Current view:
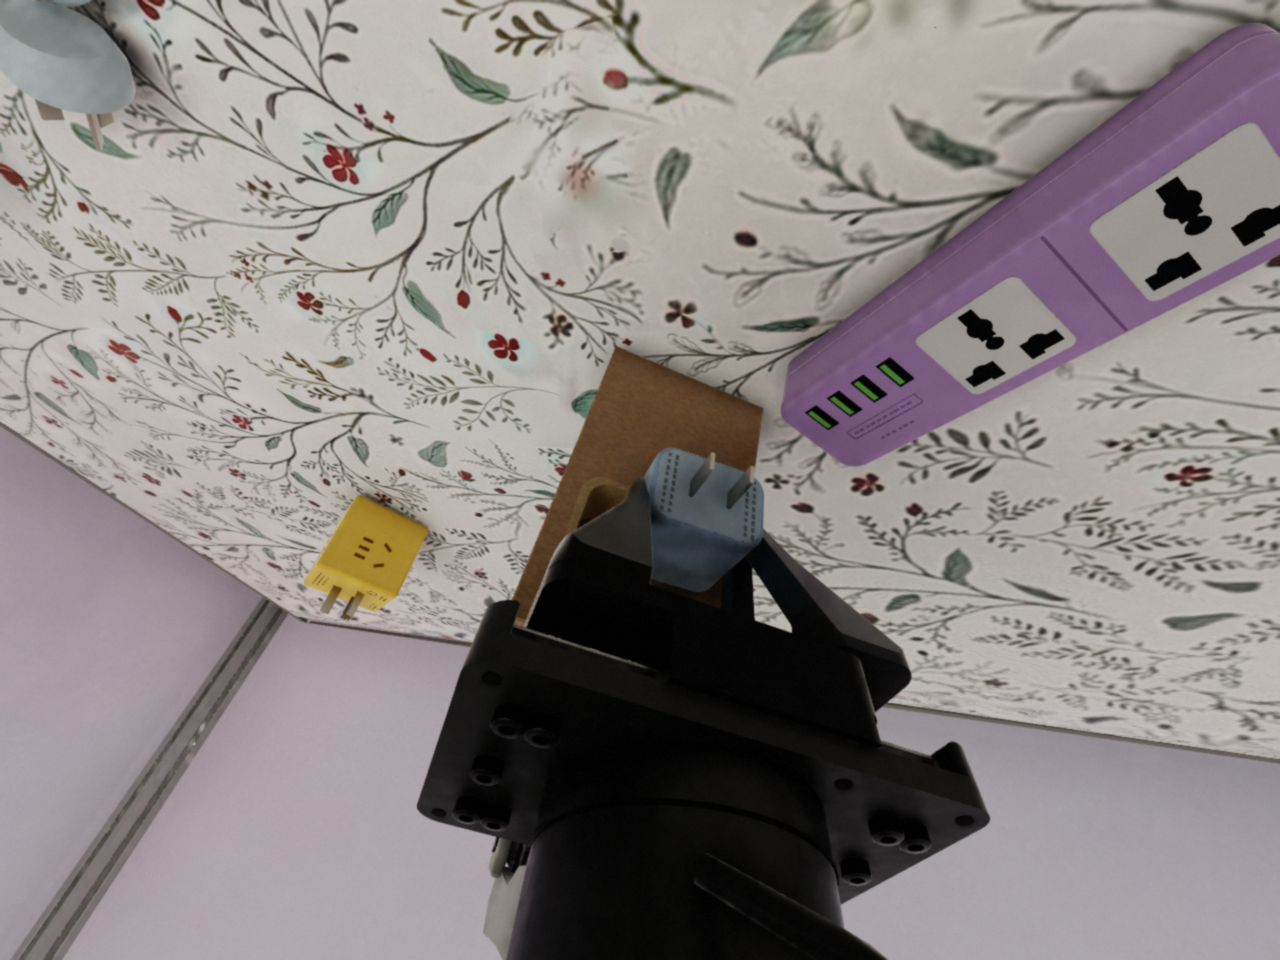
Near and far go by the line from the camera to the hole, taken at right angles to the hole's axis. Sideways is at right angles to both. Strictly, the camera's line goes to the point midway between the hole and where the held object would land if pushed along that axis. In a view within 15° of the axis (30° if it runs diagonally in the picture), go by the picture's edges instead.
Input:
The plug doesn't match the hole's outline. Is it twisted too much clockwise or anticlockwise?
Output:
anticlockwise
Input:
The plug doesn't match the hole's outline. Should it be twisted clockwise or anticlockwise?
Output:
clockwise
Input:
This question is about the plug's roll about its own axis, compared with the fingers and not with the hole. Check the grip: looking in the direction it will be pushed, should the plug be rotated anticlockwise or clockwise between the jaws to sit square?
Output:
It should be rotated clockwise between the jaws.
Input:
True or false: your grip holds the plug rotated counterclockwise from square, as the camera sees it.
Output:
True
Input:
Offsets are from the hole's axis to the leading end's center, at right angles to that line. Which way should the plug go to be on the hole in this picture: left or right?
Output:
left
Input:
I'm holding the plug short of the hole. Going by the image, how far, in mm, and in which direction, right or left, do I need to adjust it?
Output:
14 mm, left
